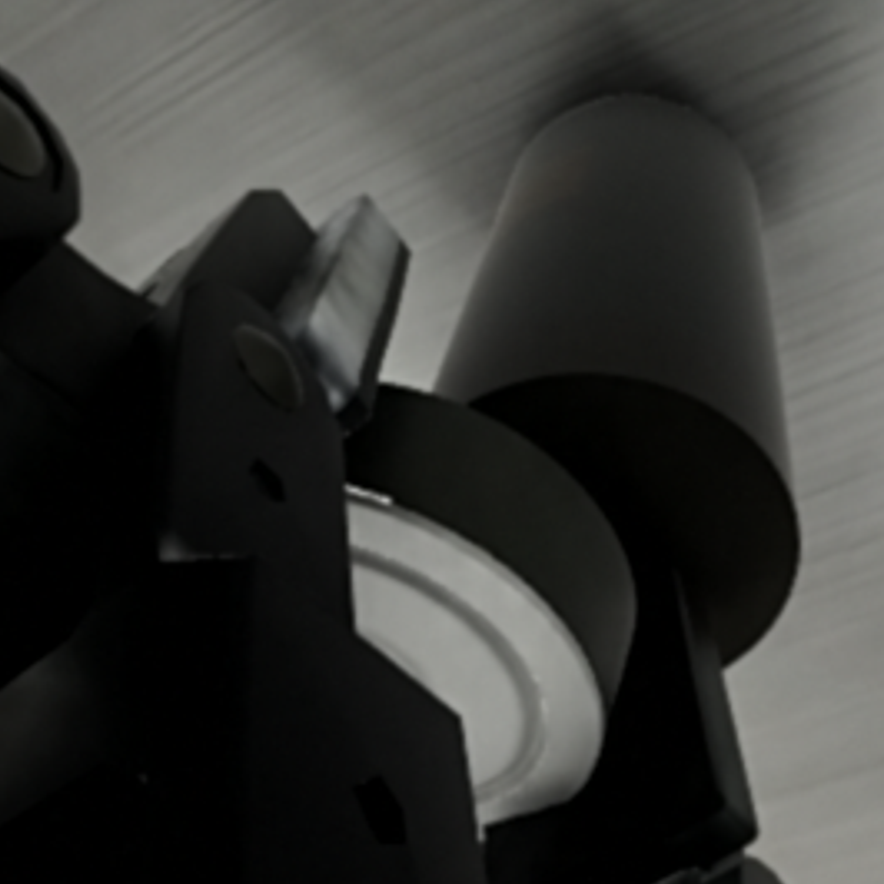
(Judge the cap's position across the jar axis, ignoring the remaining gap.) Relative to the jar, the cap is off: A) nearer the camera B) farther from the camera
A
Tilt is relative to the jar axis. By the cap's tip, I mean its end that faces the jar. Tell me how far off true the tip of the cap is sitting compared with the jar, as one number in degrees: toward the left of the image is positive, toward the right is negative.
-5.9°
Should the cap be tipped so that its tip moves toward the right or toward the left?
Its tip should move toward the left.
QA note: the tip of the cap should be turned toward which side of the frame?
Left
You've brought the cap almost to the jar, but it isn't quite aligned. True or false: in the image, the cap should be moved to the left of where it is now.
False
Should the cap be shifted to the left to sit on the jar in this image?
No
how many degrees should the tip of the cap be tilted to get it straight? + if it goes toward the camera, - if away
-7.7°
